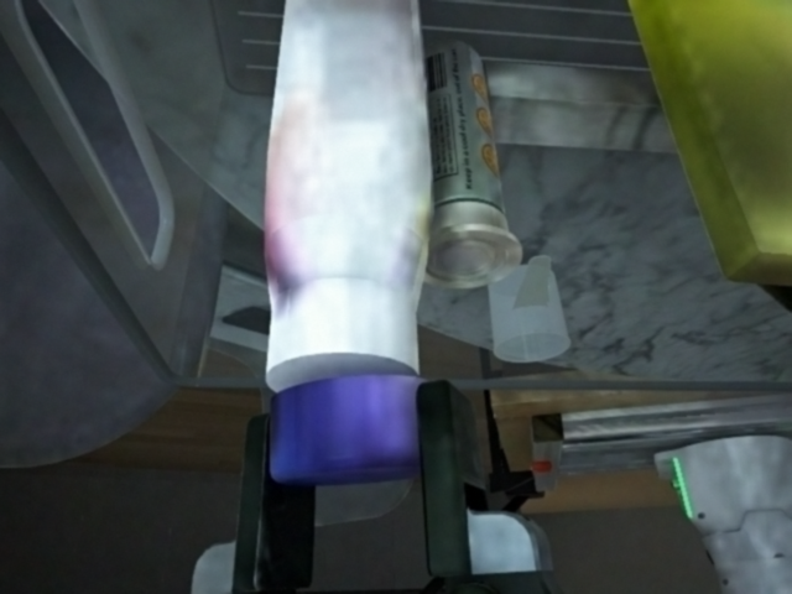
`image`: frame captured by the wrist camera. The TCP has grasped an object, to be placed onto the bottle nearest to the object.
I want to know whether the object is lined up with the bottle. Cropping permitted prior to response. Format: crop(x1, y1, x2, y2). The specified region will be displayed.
crop(210, 280, 500, 570)
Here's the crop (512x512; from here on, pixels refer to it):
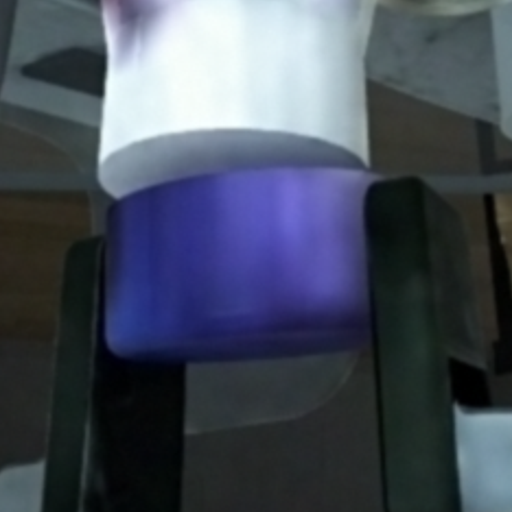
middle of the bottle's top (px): [235, 180]
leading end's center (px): [258, 204]
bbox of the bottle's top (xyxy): [97, 128, 369, 221]
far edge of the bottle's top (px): [235, 221]
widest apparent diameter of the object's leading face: 301 px
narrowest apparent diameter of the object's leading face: 69 px
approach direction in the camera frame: [-0.03, -0.88, 0.48]
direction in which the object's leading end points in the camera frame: [-0.08, -0.92, 0.39]
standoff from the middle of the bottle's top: 3.2 mm
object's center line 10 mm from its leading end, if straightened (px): [257, 279]
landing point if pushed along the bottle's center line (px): [258, 181]

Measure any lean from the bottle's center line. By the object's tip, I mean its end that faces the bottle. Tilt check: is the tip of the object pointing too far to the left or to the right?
left

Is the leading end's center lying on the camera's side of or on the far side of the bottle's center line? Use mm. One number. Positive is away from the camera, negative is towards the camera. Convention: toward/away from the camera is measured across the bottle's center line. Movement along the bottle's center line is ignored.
0.5

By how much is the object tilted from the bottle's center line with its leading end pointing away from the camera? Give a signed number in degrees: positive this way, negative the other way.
-5

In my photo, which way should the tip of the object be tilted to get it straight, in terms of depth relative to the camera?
Away from the camera
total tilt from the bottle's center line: 6 deg
